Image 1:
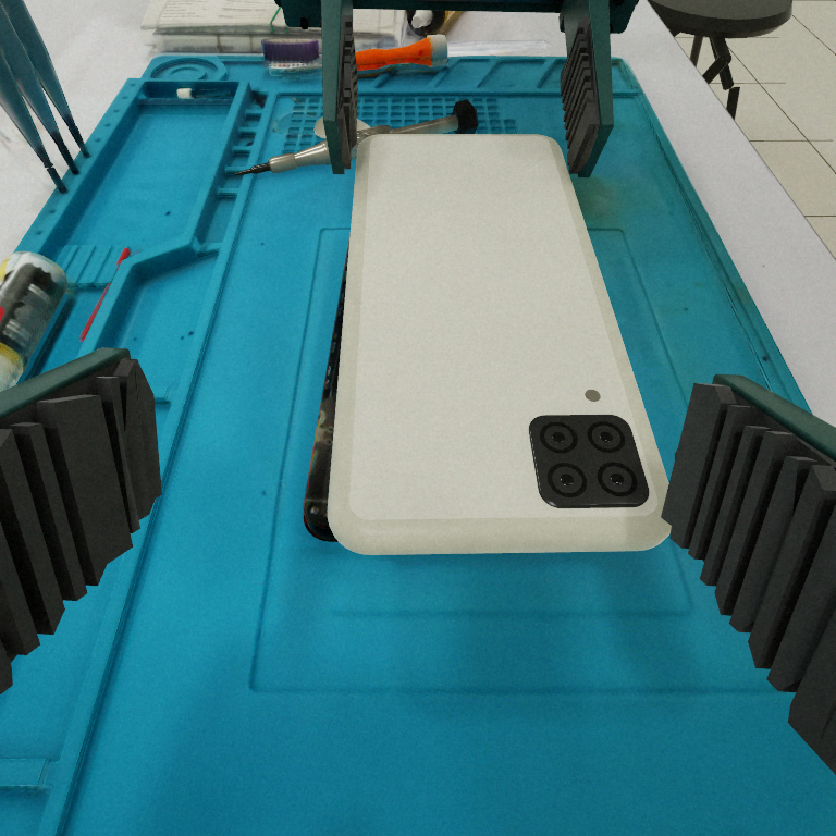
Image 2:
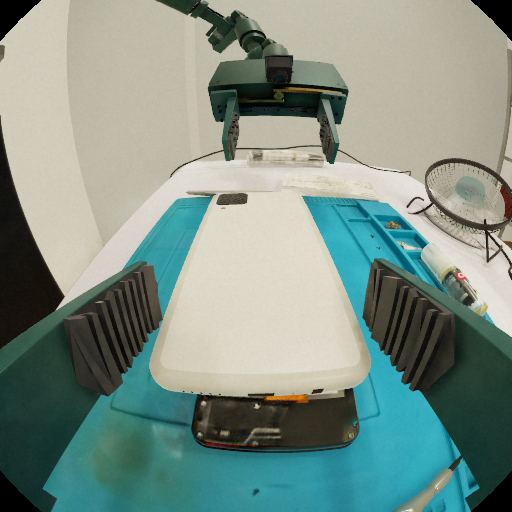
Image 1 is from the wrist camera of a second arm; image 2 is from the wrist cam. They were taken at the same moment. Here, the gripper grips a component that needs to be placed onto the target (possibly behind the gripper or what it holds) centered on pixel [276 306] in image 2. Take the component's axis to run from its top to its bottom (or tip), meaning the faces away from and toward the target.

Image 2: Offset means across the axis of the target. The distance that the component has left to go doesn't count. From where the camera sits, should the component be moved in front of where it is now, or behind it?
in front
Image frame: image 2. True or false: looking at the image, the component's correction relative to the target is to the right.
True
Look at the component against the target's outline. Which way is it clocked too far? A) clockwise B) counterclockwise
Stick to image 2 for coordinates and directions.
B
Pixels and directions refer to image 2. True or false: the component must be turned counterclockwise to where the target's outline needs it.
False
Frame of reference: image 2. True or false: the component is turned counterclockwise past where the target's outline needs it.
True
